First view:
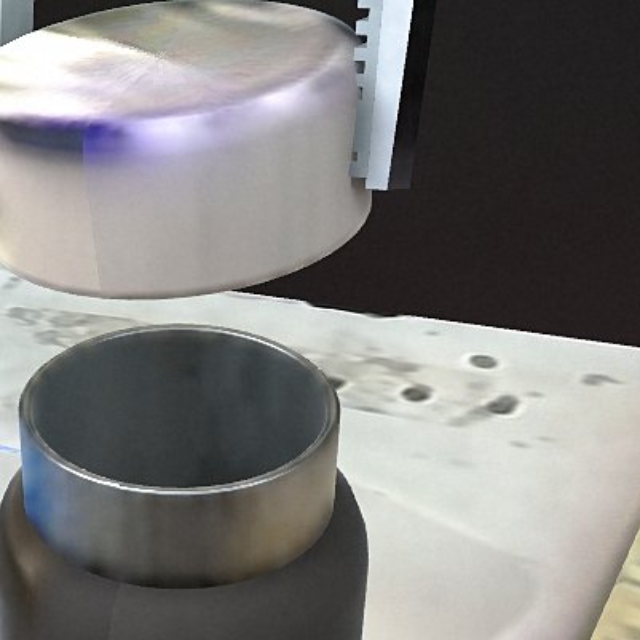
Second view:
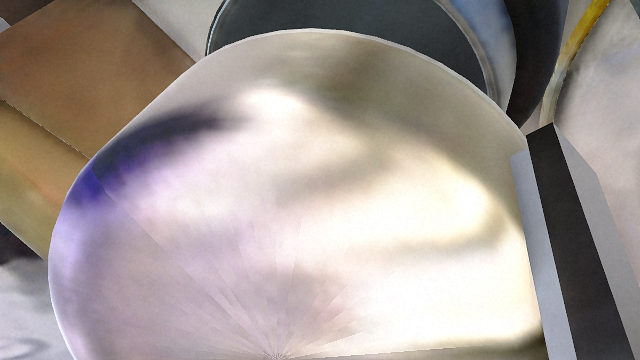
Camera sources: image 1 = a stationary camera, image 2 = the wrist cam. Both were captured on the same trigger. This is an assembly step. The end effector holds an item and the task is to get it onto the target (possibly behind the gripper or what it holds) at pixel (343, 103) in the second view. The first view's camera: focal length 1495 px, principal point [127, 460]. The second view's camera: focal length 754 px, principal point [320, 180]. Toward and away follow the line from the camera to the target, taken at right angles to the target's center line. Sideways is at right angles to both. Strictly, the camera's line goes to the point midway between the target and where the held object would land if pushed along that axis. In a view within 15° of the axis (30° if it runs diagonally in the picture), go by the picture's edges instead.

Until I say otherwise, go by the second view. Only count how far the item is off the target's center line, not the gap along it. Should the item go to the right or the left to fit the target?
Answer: It should go to the left.

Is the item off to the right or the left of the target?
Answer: It's off to the right.

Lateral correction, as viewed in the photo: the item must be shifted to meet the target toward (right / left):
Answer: Left

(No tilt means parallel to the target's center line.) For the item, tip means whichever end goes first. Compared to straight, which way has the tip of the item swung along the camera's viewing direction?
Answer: Away from the camera

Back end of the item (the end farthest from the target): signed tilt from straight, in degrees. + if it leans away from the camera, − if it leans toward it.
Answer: -5°

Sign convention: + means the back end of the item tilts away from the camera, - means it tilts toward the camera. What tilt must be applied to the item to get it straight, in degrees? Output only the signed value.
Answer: +5
